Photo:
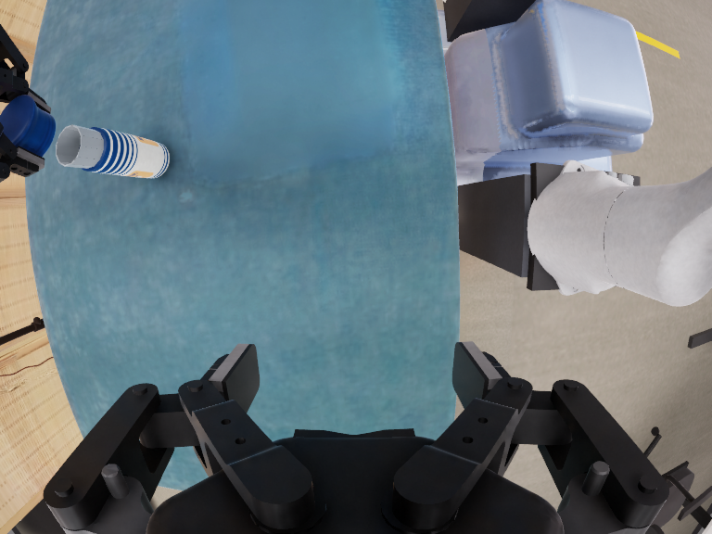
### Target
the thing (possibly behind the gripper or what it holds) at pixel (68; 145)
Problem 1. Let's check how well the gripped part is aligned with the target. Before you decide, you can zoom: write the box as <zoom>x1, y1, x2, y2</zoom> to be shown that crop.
<zoom>0, 70, 140, 210</zoom>
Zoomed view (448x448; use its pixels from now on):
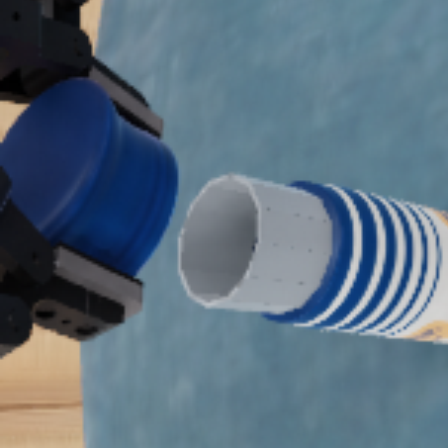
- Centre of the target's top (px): [217, 239]
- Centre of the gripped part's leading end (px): [118, 215]
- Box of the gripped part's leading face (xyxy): [62, 138, 179, 296]
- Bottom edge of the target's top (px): [204, 306]
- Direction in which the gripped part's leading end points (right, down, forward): [-0.16, 0.06, 0.98]
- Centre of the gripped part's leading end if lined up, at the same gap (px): [122, 225]
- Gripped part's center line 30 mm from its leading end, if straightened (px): [39, 204]
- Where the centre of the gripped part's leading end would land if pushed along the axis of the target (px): [213, 230]
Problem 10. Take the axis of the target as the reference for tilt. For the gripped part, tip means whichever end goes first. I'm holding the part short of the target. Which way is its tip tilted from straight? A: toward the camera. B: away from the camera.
B
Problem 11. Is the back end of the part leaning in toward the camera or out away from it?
toward
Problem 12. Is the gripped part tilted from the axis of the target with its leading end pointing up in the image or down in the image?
Down
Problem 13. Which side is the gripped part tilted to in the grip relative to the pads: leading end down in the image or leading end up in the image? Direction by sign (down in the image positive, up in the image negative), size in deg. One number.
-2
